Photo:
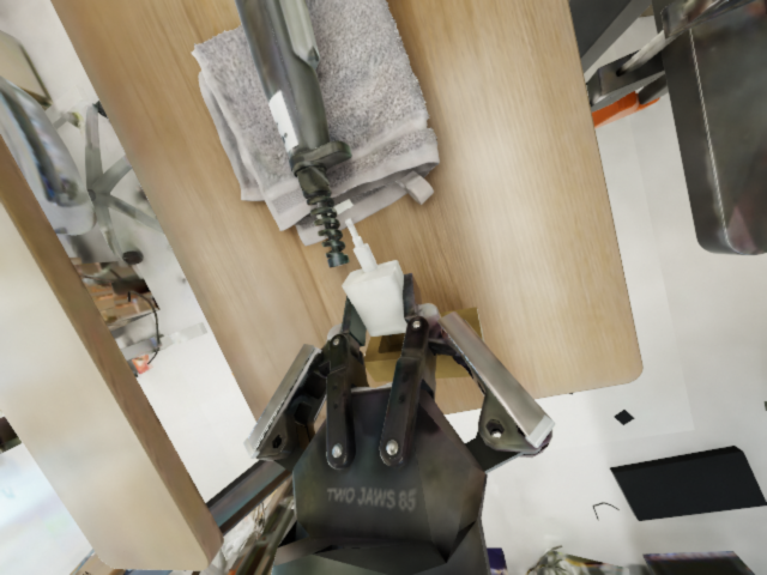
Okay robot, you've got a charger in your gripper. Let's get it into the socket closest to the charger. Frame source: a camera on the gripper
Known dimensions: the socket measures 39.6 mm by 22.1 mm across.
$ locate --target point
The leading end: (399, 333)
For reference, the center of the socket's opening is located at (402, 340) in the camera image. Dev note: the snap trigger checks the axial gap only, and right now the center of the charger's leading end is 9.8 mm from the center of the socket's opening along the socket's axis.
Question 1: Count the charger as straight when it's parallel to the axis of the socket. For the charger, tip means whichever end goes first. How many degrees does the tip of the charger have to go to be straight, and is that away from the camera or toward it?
2°, away from the camera

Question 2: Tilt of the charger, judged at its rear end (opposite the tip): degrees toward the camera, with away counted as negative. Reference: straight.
-2°

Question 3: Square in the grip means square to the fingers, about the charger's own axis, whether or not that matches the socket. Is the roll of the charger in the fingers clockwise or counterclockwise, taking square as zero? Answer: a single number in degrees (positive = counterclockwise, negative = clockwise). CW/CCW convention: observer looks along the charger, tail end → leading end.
-7

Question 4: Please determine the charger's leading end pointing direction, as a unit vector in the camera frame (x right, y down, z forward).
[0.38, 0.80, 0.47]

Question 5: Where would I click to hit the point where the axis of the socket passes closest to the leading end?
(398, 331)

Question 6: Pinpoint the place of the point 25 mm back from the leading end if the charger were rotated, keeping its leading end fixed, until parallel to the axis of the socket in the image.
(386, 309)

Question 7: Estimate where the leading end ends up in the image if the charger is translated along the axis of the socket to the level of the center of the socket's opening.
(403, 341)
